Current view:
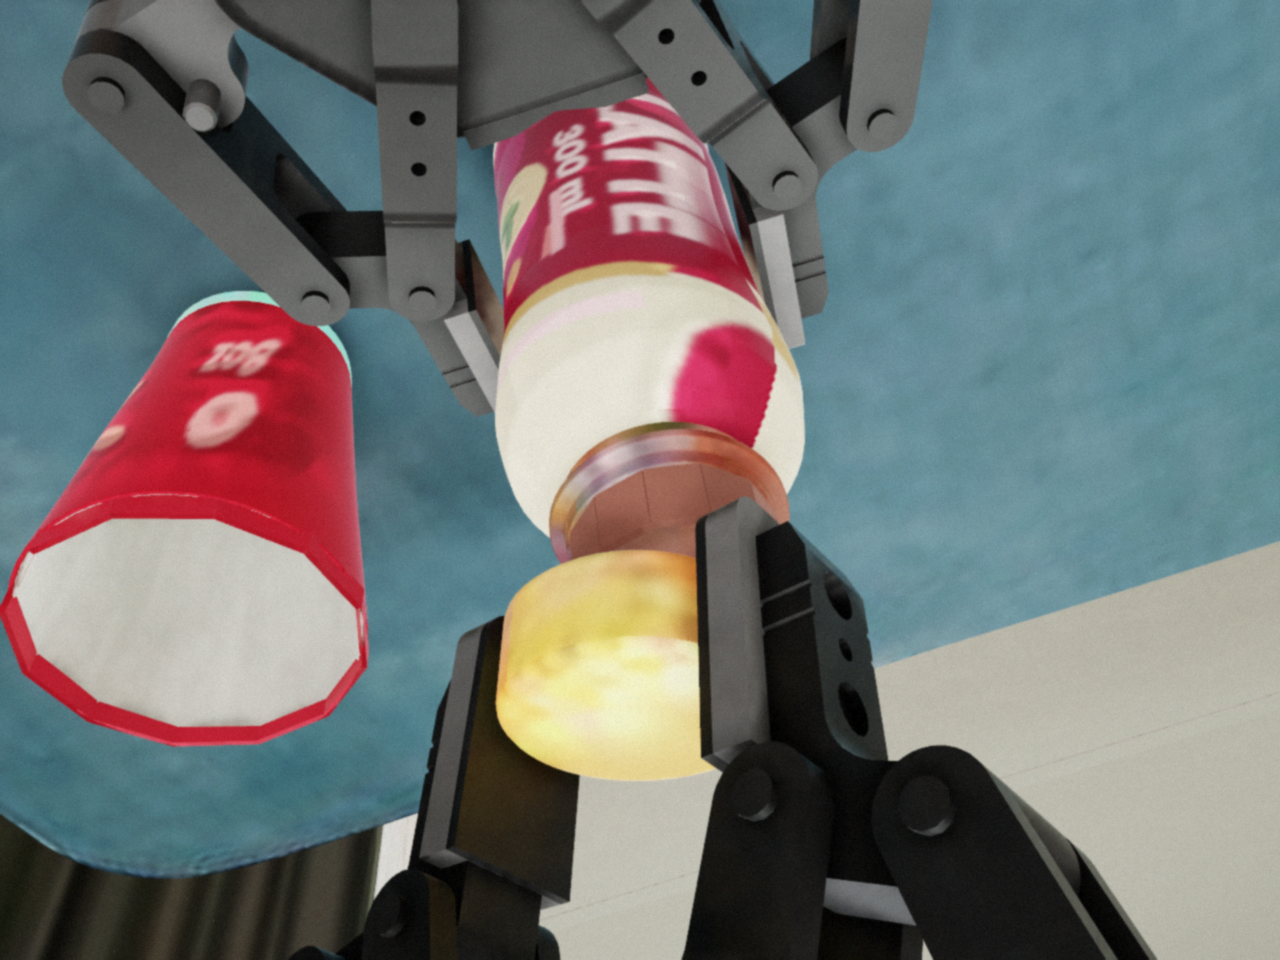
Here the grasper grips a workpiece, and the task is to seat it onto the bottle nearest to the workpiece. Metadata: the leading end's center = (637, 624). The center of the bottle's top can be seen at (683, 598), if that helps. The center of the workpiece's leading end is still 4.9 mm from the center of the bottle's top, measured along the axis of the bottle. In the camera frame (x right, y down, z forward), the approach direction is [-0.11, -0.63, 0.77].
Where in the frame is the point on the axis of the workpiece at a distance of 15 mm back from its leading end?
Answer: (635, 714)

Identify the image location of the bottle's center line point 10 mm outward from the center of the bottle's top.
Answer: (693, 648)

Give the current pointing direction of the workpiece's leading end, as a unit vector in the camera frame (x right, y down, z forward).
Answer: [0.02, -0.73, 0.68]

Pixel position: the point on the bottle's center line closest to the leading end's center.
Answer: (688, 622)

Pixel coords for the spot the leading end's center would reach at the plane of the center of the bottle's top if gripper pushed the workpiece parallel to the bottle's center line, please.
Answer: (634, 600)

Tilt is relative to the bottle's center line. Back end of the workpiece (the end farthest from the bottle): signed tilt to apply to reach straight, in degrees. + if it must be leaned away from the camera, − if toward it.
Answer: -6.8°

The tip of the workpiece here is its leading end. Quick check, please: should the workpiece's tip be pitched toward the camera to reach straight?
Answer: No

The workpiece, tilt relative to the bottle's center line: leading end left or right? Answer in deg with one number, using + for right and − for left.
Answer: +8.4

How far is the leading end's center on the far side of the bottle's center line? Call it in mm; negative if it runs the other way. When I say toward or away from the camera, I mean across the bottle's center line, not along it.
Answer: -1.5

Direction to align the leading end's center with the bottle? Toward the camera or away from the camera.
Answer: away
